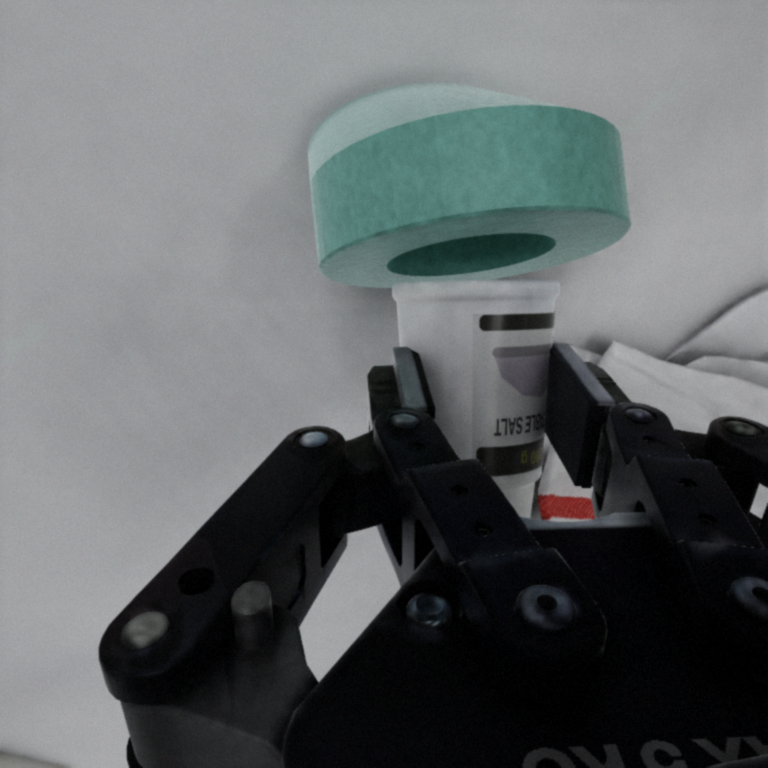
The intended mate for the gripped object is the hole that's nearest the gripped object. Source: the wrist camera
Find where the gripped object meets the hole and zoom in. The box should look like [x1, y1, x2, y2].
[280, 210, 600, 530]
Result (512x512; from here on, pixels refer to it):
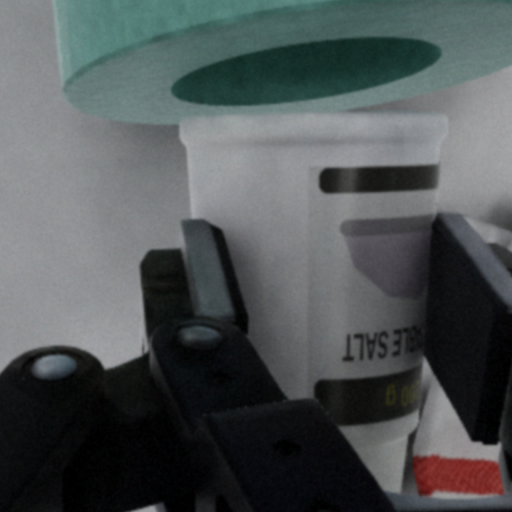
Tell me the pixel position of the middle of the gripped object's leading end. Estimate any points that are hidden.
[311, 113]
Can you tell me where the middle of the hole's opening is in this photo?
[303, 75]
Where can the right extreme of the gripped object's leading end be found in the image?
[447, 112]
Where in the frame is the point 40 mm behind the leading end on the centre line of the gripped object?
[307, 346]
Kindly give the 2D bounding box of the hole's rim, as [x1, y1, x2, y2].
[170, 37, 441, 105]
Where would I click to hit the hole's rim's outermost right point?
[441, 56]
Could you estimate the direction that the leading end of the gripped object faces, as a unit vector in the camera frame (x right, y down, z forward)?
[-0.01, -0.99, -0.15]
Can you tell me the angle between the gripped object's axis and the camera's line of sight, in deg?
89°
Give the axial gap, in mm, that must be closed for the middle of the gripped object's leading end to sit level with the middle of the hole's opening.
6.4 mm
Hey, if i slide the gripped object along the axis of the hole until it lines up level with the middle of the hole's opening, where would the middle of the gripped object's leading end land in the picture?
[307, 75]
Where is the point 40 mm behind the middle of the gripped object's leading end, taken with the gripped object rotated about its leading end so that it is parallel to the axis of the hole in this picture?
[337, 350]
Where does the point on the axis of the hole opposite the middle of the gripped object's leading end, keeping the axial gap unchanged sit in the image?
[307, 113]
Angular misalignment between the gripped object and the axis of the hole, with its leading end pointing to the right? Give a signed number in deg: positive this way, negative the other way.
+7
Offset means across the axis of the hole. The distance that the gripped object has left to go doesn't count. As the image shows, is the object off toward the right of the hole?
Yes
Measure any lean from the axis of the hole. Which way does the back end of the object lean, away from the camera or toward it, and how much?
Away from the camera, 9 degrees.
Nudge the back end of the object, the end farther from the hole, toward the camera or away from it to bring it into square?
Toward the camera
